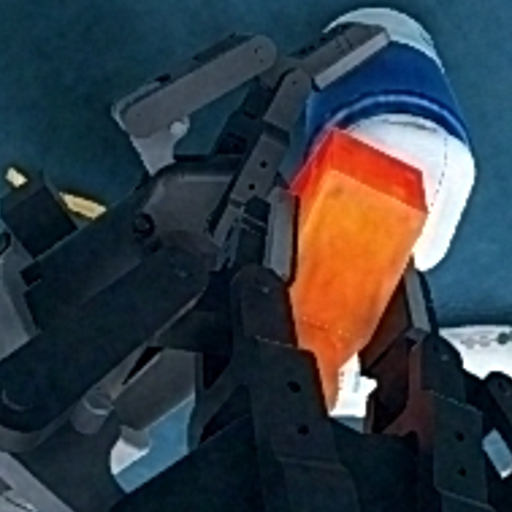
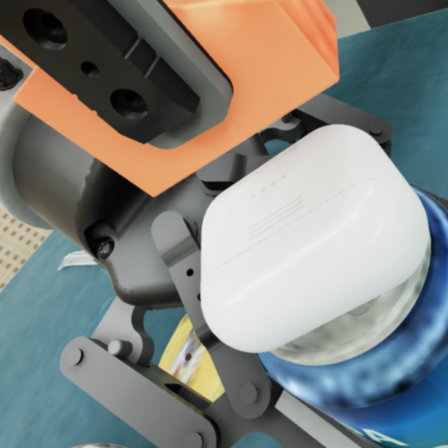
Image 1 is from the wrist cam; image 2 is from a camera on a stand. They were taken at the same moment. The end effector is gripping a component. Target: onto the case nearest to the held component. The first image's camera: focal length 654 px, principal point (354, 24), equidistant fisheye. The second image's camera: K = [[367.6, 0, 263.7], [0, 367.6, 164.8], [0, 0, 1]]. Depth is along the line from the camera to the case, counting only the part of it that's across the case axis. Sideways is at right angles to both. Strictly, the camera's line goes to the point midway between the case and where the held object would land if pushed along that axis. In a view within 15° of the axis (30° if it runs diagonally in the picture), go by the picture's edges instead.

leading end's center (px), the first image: (324, 220)
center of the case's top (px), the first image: (400, 218)
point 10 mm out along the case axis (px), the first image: (404, 237)
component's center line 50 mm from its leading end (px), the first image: (318, 351)
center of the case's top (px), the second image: (272, 202)
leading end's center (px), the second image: (240, 114)
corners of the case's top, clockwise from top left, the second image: (202, 201), (329, 115), (383, 204), (200, 310)
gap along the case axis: 0.0107 m
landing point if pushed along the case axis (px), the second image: (263, 140)
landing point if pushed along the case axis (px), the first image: (323, 201)
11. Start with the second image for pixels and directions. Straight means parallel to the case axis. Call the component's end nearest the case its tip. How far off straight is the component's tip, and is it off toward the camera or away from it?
3°, toward the camera
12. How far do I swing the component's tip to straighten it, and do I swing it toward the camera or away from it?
3°, away from the camera
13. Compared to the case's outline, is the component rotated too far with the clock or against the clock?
with
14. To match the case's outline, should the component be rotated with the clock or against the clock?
against
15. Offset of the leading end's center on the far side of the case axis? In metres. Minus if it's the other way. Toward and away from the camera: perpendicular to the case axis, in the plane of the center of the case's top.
0.0240
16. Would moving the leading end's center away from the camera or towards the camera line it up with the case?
towards
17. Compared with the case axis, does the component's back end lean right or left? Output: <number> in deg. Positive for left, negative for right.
5
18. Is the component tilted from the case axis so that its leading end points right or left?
right
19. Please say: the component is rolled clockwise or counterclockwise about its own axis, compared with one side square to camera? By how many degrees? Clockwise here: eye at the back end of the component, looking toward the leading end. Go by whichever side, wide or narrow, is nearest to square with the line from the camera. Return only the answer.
clockwise, 32 degrees
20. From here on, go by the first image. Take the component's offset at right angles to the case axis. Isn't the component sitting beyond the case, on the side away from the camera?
No
